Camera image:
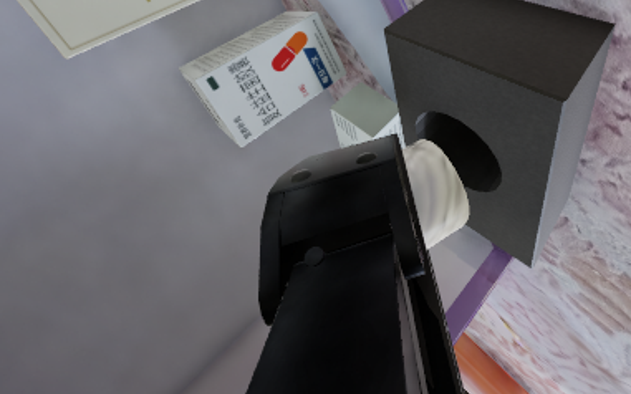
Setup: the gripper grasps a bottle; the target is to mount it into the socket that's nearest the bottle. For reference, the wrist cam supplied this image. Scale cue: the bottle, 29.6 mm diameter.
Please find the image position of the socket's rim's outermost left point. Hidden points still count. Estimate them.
(416, 118)

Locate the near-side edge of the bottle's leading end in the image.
(455, 164)

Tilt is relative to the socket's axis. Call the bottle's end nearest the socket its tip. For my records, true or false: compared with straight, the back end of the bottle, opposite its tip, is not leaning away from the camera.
False

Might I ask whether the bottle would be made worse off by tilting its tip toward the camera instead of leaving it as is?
Yes

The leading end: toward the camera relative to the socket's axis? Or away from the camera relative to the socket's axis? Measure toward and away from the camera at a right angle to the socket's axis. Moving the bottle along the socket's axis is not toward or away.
Away

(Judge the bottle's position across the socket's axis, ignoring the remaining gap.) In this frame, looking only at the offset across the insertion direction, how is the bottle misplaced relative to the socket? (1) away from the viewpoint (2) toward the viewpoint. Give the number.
1

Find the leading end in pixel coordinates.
(445, 178)

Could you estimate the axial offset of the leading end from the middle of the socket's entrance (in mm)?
8.6 mm

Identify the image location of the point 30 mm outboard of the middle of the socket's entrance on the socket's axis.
(399, 221)

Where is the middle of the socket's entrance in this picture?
(455, 152)

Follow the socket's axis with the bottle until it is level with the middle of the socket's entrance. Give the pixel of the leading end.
(459, 160)
